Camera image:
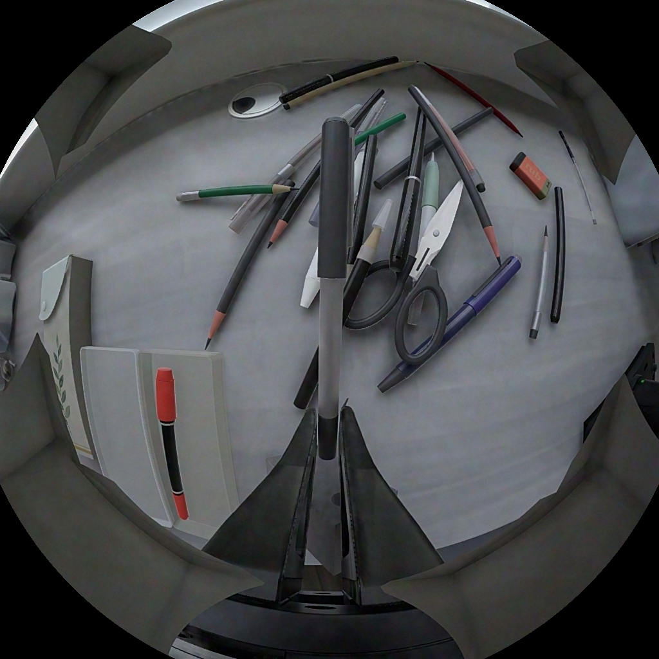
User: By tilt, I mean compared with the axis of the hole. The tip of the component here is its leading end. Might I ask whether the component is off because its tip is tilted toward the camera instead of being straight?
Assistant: No
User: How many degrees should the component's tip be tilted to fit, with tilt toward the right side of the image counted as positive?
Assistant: 2°
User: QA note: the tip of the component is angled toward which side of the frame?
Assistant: Left
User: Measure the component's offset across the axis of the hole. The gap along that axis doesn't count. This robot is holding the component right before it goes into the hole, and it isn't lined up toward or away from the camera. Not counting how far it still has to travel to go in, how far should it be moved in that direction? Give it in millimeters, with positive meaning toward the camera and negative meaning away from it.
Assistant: +8 mm
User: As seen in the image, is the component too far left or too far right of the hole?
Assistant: Too far left
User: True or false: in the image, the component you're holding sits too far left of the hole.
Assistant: True
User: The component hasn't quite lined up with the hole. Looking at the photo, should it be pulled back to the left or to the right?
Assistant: It should be pulled back to the right.
